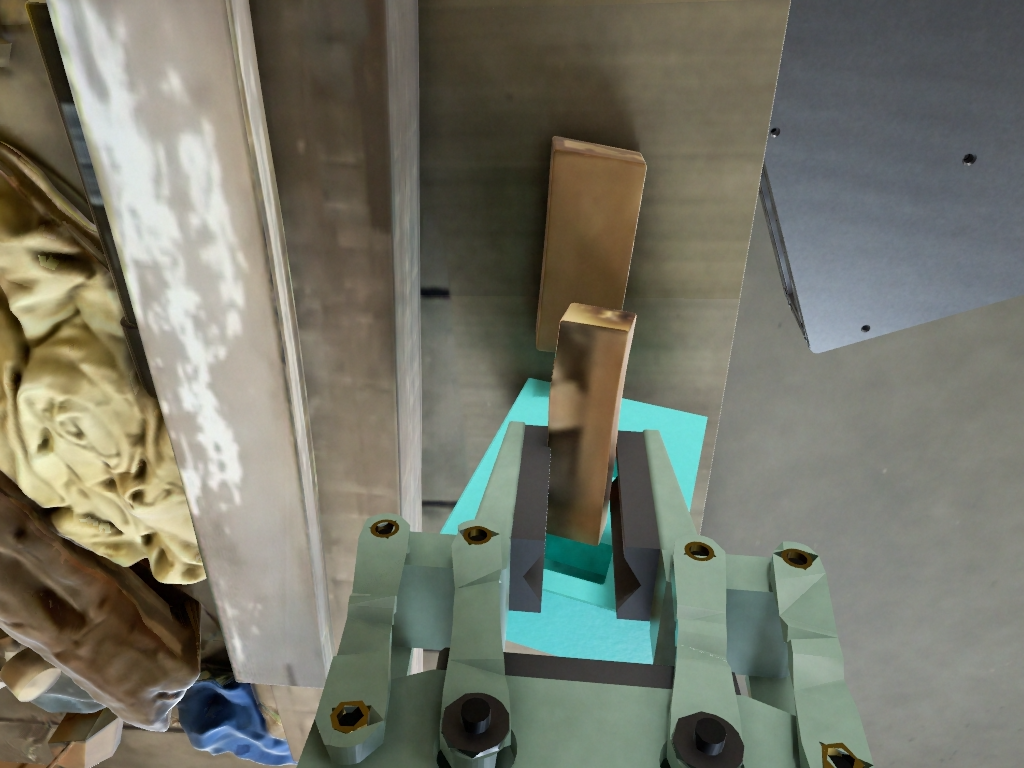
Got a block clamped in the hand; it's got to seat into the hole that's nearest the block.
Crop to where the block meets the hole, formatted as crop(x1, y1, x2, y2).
crop(440, 390, 750, 700)
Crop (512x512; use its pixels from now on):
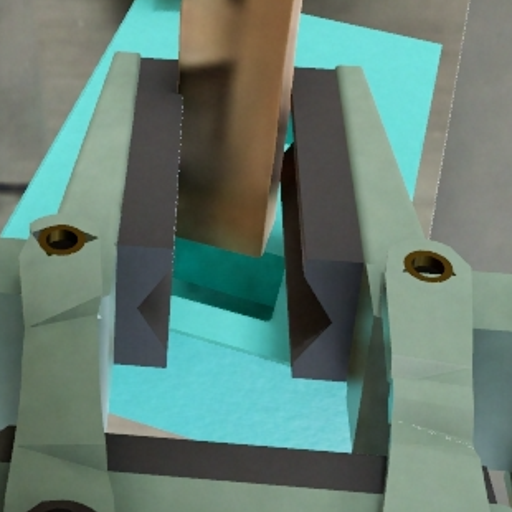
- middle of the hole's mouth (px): (220, 272)
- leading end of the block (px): (224, 230)
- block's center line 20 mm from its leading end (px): (232, 145)
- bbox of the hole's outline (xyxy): [148, 225, 289, 323]
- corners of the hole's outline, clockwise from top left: (174, 225), (289, 257), (270, 323), (148, 288)
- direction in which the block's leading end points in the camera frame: [-0.01, 0.82, 0.57]
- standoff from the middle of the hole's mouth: 7.9 mm
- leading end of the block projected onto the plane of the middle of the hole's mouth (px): (220, 260)
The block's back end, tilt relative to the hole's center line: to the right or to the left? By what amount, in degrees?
left, 1 degree
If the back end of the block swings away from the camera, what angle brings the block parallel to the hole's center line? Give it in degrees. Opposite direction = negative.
0
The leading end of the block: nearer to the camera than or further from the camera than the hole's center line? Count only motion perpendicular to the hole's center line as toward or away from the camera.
further
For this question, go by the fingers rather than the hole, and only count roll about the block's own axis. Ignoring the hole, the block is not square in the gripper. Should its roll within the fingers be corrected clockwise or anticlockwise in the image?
Anticlockwise
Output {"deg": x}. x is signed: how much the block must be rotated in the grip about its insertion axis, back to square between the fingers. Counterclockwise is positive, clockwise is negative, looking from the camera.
{"deg": 16}
